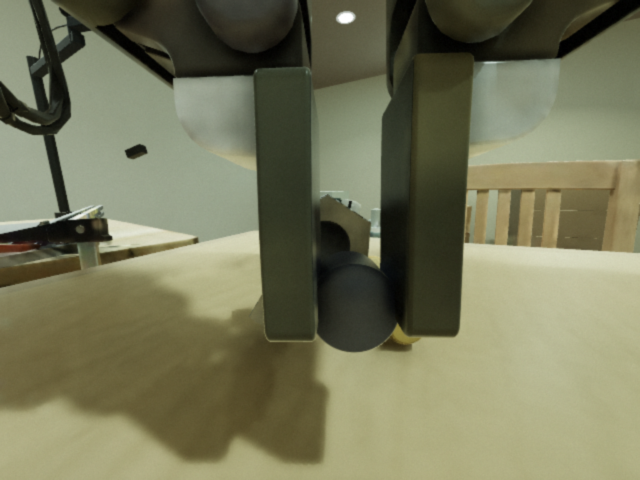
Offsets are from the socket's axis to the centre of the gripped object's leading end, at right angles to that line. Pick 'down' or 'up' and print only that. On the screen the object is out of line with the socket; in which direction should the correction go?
up

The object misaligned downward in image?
Yes

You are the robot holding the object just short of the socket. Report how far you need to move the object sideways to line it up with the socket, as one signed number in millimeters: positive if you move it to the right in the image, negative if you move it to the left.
-5 mm

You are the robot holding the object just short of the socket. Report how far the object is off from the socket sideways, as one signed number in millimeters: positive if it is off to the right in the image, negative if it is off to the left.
+5 mm

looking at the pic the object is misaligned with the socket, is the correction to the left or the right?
to the left

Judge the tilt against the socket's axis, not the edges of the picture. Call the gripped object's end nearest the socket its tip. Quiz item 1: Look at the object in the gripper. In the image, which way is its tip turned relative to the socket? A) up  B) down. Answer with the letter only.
B

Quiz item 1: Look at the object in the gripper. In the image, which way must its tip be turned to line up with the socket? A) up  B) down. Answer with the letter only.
A

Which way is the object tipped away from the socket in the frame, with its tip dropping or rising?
dropping
